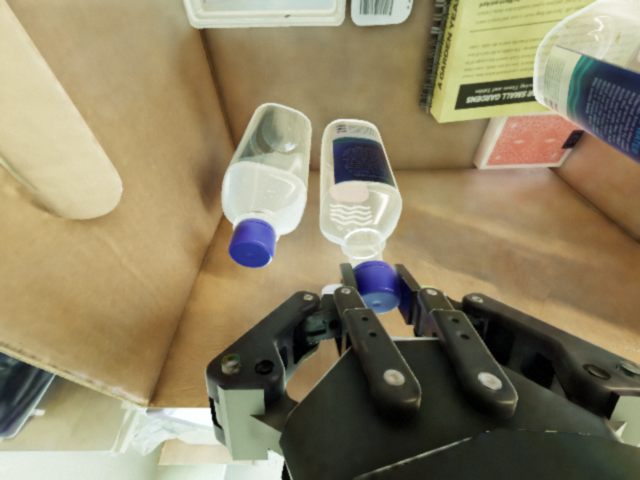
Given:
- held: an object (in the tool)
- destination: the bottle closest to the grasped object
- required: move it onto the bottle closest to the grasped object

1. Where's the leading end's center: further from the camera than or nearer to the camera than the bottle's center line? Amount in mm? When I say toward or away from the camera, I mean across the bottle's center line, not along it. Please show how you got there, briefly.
Leading end at (371, 273), bottle at (366, 264)
Gap along the axis ≈ 13.3 mm
Pushed straight on, it lands at (369, 257)
Its miss has a component of 6.0 px nearer to the camera
Scale that way ≈ 0.9 px/mm
Offset = 6.0 / 0.9 = 6.7 mm
Final answer: nearer, 6.7 mm
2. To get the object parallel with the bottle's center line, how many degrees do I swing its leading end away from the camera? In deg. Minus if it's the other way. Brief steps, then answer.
If it were straight, the object would be seen about 55° from end-on
It's seen about 54° from end-on
Its tail end leans 55 - 54 = 1° nearer to the camera, so its leading end points further from the camera
Final answer: -1
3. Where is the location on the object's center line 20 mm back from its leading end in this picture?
(376, 301)
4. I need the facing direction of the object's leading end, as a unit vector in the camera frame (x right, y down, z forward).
[0.02, -0.71, 0.70]
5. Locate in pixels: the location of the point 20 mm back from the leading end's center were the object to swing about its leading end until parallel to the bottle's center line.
(376, 301)
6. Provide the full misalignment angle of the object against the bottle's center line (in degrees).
1°
